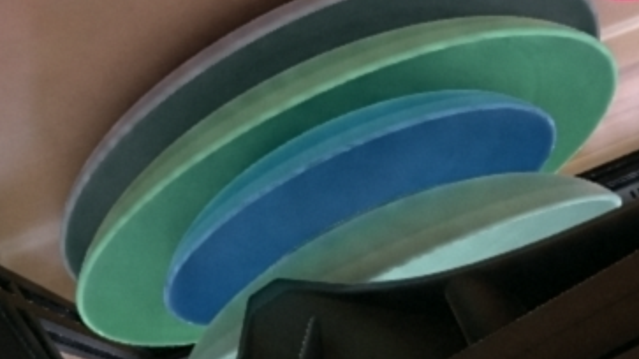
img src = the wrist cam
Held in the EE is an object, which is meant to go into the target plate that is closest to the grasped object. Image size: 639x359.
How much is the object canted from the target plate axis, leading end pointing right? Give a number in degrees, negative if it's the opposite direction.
+0.4
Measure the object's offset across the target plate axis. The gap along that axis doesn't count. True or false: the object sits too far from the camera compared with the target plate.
False
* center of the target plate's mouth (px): (365, 239)
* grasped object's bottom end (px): (370, 251)
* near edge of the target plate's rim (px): (327, 159)
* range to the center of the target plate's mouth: 25.9 cm
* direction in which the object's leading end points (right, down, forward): [-0.39, -0.87, 0.31]
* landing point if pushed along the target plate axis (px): (361, 233)
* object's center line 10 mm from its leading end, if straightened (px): (379, 270)
